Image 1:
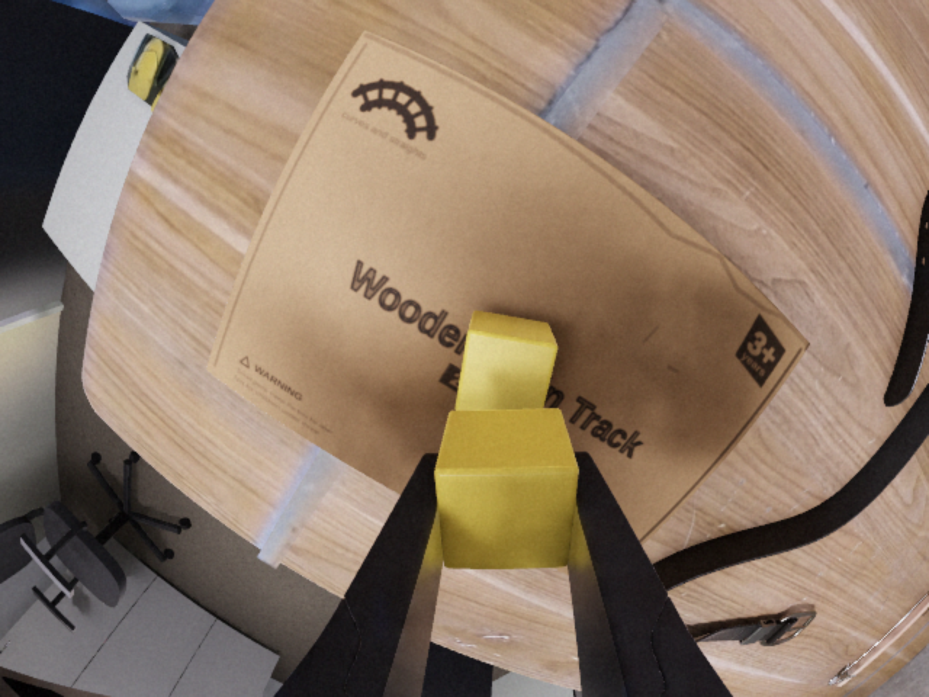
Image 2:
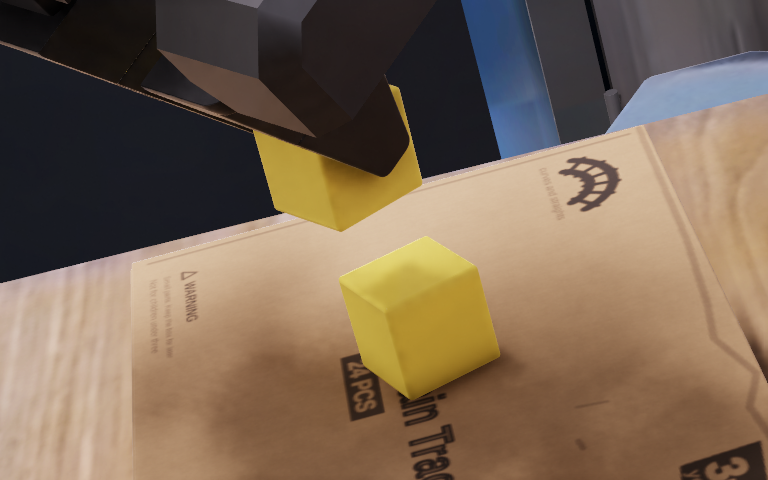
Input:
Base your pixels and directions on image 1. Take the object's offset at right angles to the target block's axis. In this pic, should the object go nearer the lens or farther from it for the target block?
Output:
Nearer
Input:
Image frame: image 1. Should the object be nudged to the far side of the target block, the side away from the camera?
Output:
No
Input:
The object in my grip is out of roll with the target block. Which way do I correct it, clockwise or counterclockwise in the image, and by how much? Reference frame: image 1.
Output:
Clockwise, by 12°.
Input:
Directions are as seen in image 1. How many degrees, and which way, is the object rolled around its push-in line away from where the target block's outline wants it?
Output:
12° counterclockwise.
